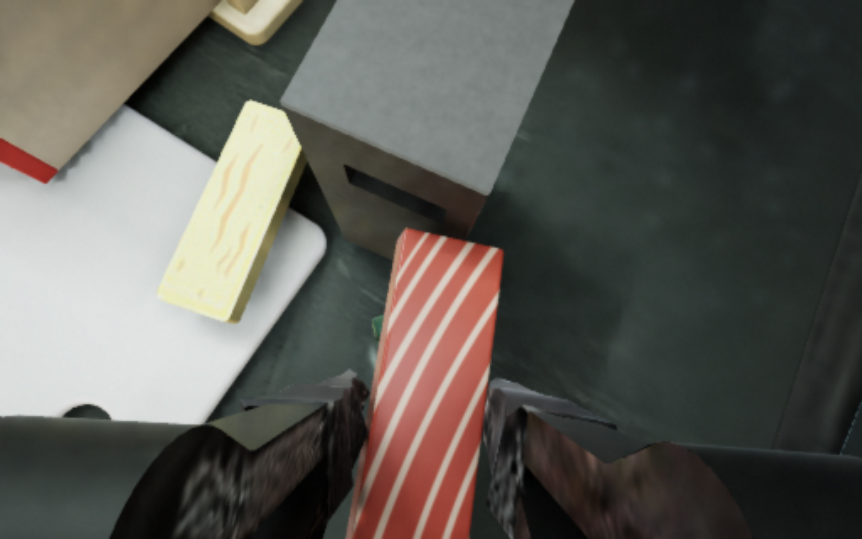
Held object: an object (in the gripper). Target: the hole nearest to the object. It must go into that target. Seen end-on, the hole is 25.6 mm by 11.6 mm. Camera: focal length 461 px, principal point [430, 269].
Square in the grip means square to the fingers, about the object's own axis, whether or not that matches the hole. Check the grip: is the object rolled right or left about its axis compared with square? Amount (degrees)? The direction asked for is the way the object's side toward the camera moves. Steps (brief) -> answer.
Across its leading end, its midline runs from [400, 232] to [497, 253]
Square in the fingers, that would run from [400, 235] to [500, 250]
So it's rolled about 12° right
=> 12° right

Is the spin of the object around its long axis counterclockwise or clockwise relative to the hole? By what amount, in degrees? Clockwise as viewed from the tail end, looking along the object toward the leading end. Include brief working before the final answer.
Across its leading end, its midline runs from [400, 232] to [497, 253]
Matched to the hole, that would run from [400, 234] to [499, 251]
So it's rolled about 10° clockwise
=> 10° clockwise

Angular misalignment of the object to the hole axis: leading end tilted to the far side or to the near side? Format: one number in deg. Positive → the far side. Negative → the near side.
3

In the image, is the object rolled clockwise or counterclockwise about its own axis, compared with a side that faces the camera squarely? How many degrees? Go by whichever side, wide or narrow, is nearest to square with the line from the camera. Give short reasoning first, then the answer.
Across its leading end, its midline runs from [400, 232] to [497, 253]
Square to the camera, that would run from [400, 235] to [500, 250]
So it's rolled about 14° clockwise
=> 14° clockwise

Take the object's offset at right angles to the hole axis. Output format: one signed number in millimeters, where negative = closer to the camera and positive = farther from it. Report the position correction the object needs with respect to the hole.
-4.7

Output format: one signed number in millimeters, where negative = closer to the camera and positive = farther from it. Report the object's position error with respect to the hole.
4.7

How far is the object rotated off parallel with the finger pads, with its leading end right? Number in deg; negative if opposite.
5
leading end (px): [450, 243]
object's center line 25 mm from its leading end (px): [434, 344]
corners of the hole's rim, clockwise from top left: [343, 163], [447, 209], [443, 224], [348, 183]
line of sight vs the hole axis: 72°
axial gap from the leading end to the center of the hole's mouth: 3.5 mm
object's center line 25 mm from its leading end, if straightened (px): [408, 336]
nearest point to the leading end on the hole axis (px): [389, 208]
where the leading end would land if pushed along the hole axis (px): [455, 230]
